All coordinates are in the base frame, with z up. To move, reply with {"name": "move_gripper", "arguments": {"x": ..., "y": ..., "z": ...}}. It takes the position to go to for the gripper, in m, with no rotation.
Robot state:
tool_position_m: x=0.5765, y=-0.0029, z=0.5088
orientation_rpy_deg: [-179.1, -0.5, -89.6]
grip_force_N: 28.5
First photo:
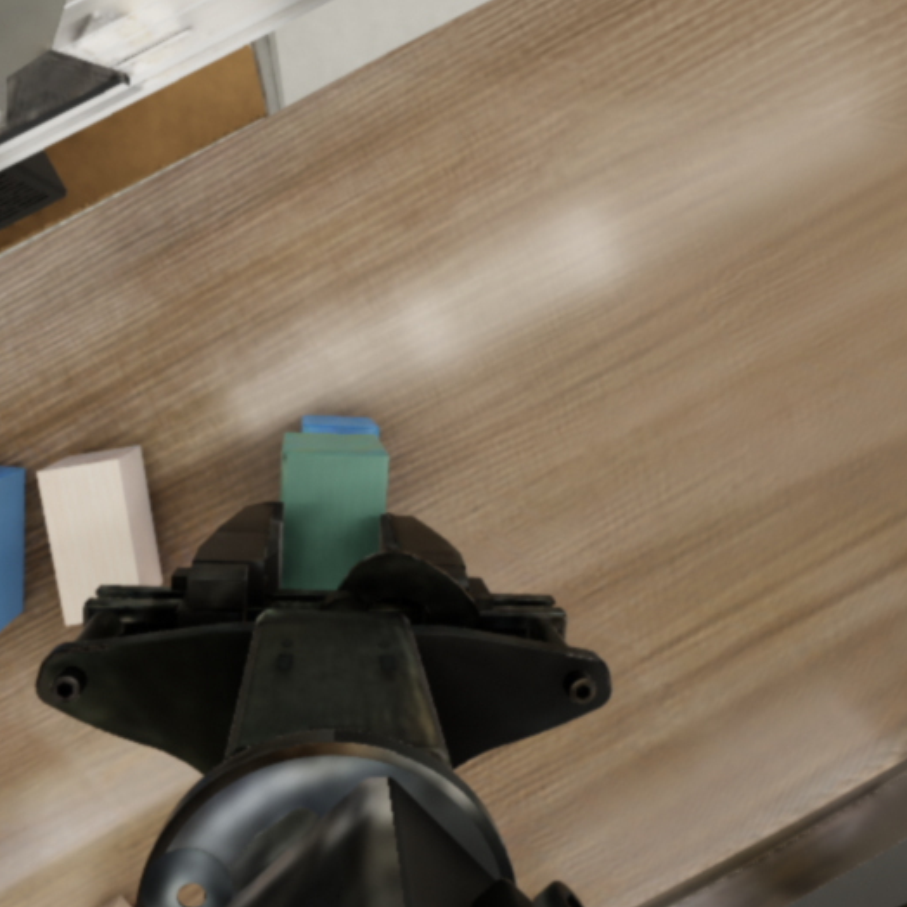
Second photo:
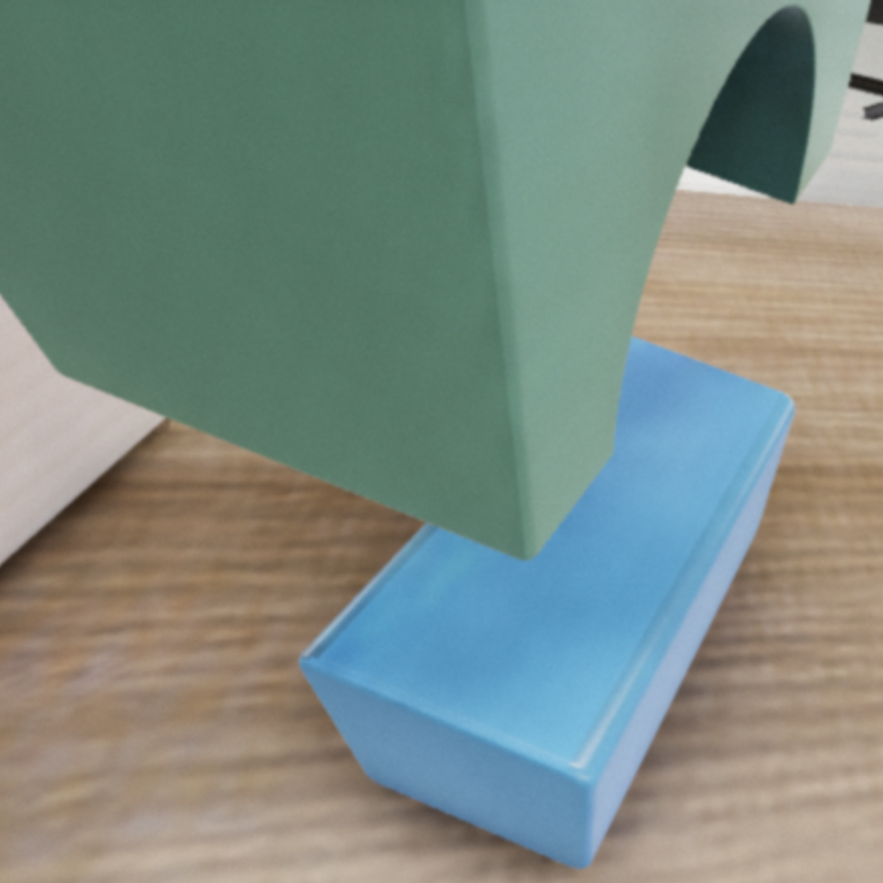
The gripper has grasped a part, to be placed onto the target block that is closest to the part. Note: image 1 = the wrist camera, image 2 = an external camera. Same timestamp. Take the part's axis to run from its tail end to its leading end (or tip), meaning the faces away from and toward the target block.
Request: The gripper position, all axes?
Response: x=0.5765, y=-0.0029, z=0.5088
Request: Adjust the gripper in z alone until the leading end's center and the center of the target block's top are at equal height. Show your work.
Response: Now at x=0.5765, y=-0.0029, z=0.5088
Move by x=0.0000, y=0.0000, z=-0.0279
x: 0.5765 + 0.0000 = 0.5765
y: -0.0029 + 0.0000 = -0.0029
z: 0.5088 - 0.0279 = 0.4809
Answer: {"name": "move_gripper", "arguments": {"x": 0.5765, "y": -0.0029, "z": 0.4809}}
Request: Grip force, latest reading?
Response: 28.5 N
